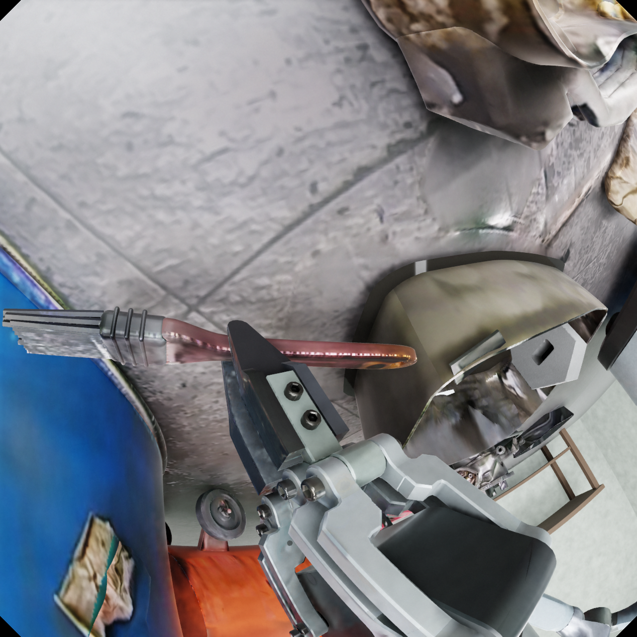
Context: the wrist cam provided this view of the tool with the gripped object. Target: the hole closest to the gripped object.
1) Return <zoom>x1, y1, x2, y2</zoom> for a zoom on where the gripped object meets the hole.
<zoom>250, 210, 590, 550</zoom>
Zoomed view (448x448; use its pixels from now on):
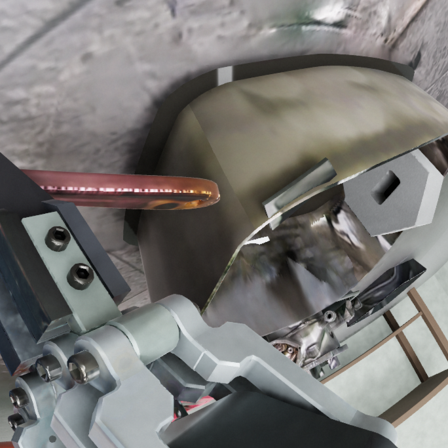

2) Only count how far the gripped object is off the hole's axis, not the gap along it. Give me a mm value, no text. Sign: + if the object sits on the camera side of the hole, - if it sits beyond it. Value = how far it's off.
-12.3

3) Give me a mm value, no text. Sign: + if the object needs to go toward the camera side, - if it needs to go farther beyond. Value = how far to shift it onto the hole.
12.3

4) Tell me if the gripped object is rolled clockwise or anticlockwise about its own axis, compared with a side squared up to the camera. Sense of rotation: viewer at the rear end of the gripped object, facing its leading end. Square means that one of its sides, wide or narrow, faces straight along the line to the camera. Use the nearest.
anticlockwise

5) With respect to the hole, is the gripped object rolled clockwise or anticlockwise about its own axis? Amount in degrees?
clockwise, 22°

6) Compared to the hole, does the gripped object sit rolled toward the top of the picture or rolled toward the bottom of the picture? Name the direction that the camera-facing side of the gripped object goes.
down

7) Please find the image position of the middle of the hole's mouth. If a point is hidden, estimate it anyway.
[385, 187]

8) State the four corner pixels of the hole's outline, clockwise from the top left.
[390, 168], [401, 181], [379, 206], [369, 192]

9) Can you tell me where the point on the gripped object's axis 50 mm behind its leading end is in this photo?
[109, 191]

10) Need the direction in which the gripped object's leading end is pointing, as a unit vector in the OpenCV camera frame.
[0.89, 0.10, 0.45]

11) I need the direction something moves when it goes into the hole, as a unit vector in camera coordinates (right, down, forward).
[0.89, 0.12, 0.45]

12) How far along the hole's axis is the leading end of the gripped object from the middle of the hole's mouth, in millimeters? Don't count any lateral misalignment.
163.4 mm

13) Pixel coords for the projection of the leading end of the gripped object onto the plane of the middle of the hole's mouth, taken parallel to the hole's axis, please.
[368, 201]

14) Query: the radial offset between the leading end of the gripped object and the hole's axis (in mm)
16.3 mm
